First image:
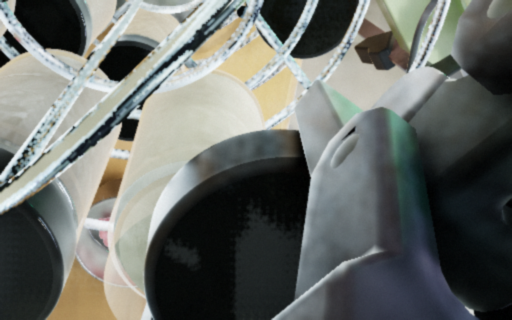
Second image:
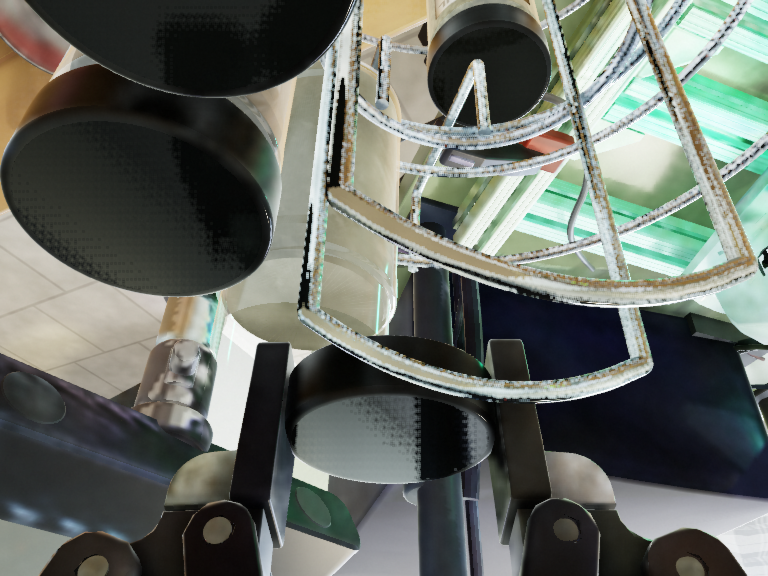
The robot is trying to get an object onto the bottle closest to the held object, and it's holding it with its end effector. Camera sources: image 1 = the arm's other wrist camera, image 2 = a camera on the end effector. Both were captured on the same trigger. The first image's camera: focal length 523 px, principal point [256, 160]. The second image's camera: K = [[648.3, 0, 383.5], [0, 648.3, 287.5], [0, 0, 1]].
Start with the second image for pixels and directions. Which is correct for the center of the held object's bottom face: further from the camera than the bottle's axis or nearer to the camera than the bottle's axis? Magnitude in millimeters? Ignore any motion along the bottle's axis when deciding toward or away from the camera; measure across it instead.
0 mm
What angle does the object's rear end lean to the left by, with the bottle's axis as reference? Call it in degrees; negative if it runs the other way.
0
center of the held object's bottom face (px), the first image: [272, 241]
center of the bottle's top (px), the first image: [201, 248]
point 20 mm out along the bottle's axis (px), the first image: [201, 307]
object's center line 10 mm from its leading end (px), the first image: [279, 274]
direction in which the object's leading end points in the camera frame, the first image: [-0.09, -0.42, 0.90]
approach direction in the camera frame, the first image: [-0.09, -0.43, 0.90]
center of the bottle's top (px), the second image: [305, 309]
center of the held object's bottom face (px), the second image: [390, 391]
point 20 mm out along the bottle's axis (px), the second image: [296, 382]
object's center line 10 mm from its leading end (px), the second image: [390, 433]
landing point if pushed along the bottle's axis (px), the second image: [391, 315]
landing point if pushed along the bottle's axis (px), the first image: [261, 187]
